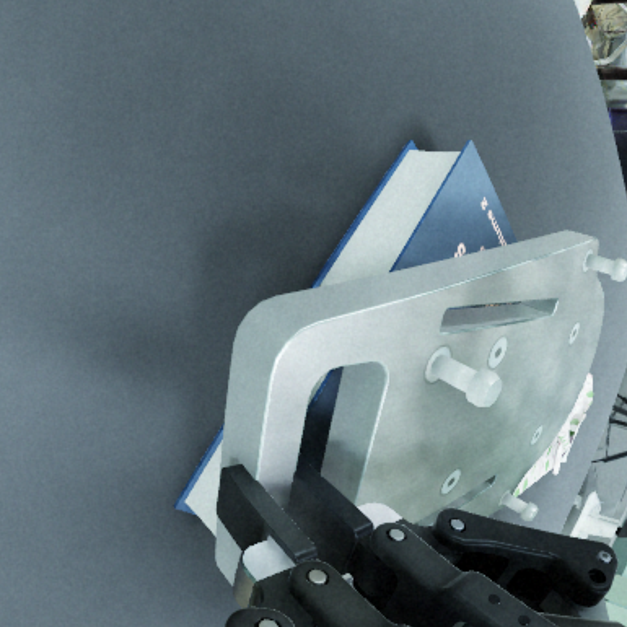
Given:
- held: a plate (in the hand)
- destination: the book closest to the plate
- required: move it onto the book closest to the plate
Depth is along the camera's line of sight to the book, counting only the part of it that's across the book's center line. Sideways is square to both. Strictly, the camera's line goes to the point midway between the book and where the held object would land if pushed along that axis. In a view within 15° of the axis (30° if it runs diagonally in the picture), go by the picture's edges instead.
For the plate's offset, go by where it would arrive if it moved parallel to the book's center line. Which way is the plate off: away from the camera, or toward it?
toward
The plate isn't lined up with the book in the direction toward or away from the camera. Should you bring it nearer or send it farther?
Farther
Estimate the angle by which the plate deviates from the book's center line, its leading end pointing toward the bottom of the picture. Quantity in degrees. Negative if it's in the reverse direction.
-7
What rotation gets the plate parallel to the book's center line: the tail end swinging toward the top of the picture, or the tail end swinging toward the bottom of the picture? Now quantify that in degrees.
7° up
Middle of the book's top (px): [439, 404]
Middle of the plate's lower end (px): [471, 395]
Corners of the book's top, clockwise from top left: [471, 139], [546, 310], [408, 579], [216, 561]
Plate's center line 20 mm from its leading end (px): [502, 412]
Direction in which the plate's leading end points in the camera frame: [-0.70, -0.26, 0.67]
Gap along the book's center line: 25 mm
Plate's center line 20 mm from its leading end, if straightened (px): [504, 407]
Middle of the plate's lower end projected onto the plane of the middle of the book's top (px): [433, 381]
